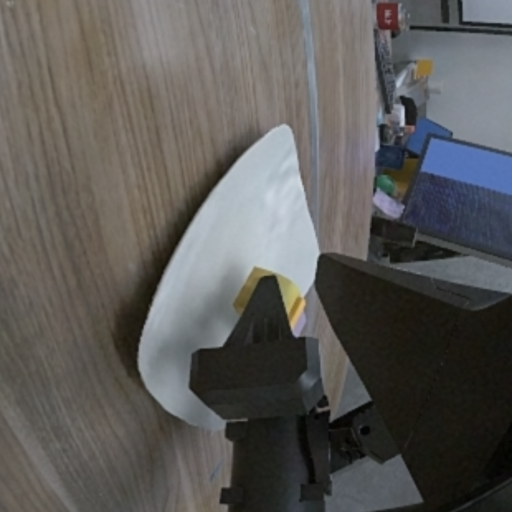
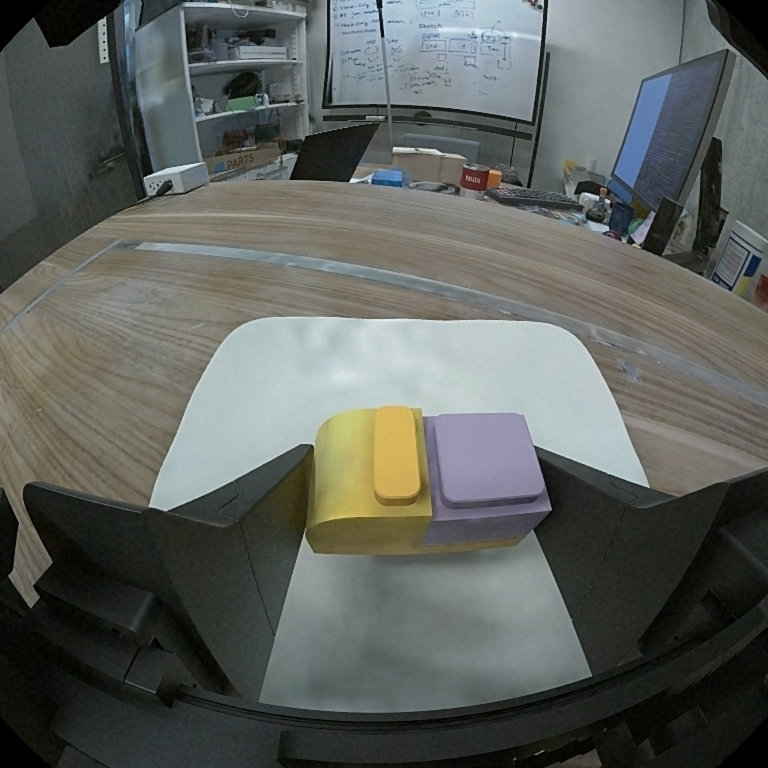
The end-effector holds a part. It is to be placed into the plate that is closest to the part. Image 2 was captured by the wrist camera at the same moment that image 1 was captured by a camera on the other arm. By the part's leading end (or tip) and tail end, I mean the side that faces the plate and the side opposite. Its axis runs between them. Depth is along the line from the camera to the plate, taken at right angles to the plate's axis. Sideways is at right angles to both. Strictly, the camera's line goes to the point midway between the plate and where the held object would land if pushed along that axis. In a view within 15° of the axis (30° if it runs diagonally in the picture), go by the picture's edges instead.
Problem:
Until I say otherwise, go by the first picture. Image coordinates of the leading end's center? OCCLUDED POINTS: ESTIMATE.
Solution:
(253, 305)
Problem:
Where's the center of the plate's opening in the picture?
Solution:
(247, 292)
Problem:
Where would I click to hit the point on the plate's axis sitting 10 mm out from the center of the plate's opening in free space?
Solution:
(258, 296)
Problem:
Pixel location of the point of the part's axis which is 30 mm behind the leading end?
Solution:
(289, 318)
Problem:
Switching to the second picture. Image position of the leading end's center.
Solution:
(415, 508)
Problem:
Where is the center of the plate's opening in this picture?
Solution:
(414, 498)
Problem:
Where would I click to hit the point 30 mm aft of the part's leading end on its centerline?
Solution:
(426, 461)
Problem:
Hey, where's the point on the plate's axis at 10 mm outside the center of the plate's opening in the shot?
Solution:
(416, 486)
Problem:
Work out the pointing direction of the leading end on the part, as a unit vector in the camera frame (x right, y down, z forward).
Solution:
[-0.02, 0.69, 0.72]
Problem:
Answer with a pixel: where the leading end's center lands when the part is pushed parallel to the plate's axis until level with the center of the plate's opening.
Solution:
(412, 519)
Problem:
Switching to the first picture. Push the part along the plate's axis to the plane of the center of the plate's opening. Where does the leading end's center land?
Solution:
(241, 301)
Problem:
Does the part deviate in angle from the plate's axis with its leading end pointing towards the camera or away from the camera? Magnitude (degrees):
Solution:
towards, 1°
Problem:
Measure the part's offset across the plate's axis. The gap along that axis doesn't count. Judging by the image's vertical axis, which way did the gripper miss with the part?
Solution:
Down
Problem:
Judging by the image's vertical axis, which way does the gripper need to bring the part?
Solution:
Up
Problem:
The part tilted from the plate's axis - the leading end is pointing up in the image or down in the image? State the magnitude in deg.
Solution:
0°
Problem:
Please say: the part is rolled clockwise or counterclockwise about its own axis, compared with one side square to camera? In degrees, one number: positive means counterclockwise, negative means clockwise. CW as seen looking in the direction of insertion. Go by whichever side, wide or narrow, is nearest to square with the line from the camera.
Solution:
-20
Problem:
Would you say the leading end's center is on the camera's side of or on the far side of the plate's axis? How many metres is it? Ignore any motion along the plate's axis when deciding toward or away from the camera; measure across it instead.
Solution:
camera's side, 0.004 m
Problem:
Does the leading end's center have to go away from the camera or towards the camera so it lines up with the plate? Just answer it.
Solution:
away
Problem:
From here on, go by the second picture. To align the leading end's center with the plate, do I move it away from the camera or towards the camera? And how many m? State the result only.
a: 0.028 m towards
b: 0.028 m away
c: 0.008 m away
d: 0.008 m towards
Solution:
c
